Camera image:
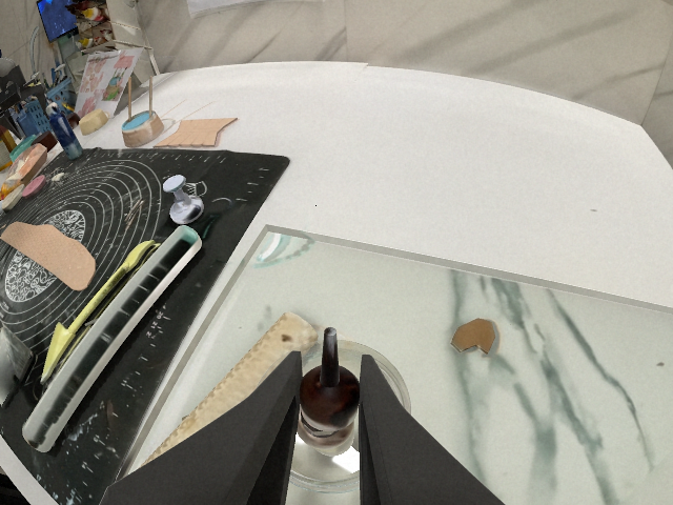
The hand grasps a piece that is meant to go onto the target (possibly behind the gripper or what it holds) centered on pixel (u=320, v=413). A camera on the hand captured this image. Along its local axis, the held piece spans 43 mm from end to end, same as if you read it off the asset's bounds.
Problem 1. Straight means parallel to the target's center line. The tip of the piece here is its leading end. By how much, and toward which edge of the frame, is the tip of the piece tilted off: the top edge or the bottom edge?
17° toward the bottom edge
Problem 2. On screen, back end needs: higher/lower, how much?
Lower, 17°
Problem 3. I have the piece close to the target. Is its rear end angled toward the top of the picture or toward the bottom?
Top
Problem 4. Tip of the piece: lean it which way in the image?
Right
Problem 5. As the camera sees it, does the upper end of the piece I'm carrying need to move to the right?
No
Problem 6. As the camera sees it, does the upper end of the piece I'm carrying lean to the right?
Yes
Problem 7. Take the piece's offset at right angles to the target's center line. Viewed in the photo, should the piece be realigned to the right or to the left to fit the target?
Left
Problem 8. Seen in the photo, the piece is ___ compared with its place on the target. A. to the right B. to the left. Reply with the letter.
A
